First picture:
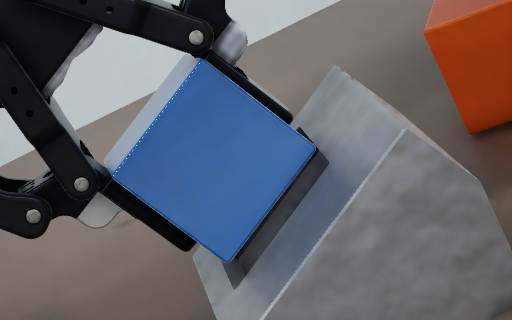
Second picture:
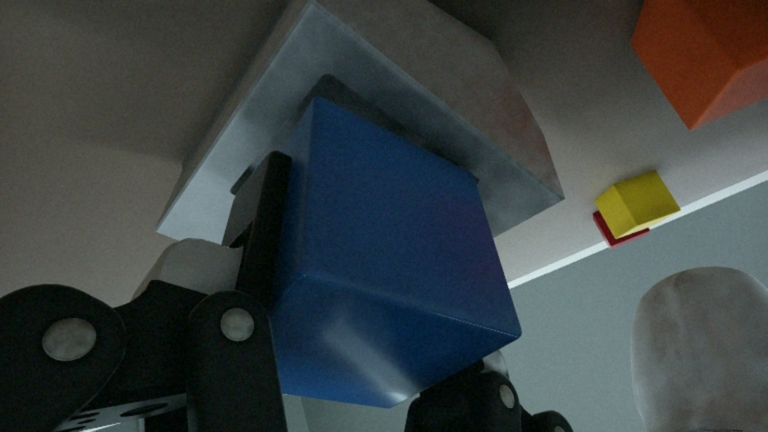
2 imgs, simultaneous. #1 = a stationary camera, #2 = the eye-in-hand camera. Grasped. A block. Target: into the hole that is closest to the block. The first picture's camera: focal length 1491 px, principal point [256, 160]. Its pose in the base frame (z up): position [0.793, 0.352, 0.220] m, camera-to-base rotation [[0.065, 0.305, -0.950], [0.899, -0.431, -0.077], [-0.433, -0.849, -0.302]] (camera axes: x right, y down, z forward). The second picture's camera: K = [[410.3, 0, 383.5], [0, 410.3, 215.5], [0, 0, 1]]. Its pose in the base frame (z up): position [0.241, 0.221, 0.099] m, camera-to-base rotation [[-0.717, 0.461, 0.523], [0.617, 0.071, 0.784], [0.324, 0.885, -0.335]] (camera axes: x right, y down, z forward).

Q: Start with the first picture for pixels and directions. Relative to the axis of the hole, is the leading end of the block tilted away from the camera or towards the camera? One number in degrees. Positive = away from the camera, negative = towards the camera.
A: -5.1
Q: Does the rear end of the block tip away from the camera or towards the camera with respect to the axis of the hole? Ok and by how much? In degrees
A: away, 5.1°
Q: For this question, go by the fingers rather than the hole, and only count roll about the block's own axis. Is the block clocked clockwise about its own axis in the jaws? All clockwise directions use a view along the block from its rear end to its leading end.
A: no
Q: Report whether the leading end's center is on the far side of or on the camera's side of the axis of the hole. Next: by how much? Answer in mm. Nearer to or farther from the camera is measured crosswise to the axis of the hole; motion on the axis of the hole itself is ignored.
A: far side, 0.5 mm
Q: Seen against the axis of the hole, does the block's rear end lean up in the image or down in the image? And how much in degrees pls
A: up, 2.9°
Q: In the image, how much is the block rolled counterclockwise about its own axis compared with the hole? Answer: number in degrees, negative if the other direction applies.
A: 6.4
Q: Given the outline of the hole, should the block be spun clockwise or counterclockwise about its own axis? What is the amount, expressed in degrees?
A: clockwise, 6.4°
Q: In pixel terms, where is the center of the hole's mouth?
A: [268, 205]
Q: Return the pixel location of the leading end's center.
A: [261, 197]
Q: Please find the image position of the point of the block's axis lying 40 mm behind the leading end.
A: [170, 127]
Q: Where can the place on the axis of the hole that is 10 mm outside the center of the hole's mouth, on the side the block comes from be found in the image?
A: [245, 189]
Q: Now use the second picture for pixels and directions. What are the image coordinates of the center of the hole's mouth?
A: [351, 186]
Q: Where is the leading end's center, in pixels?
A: [354, 195]
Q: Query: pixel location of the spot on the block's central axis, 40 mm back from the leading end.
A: [357, 322]
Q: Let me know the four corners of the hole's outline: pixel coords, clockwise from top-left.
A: [326, 71], [482, 180], [367, 257], [227, 192]
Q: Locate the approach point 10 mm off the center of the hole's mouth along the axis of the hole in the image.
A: [348, 213]
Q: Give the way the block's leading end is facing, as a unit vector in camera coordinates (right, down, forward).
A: [-0.07, -0.74, 0.66]
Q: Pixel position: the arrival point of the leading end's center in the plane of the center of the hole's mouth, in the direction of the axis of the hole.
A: [355, 186]
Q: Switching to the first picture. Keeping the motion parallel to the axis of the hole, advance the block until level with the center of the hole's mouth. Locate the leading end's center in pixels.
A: [269, 202]
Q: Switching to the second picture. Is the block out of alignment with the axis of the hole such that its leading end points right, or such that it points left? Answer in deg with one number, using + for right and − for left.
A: -4.8
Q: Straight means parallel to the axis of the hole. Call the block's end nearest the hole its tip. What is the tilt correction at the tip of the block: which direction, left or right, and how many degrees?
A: Right, 4.8°
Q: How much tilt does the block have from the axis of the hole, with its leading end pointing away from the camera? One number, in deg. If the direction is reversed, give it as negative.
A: 3.4
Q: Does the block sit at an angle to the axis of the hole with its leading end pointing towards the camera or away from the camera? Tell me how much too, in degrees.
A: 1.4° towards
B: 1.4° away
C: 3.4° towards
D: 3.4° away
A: D
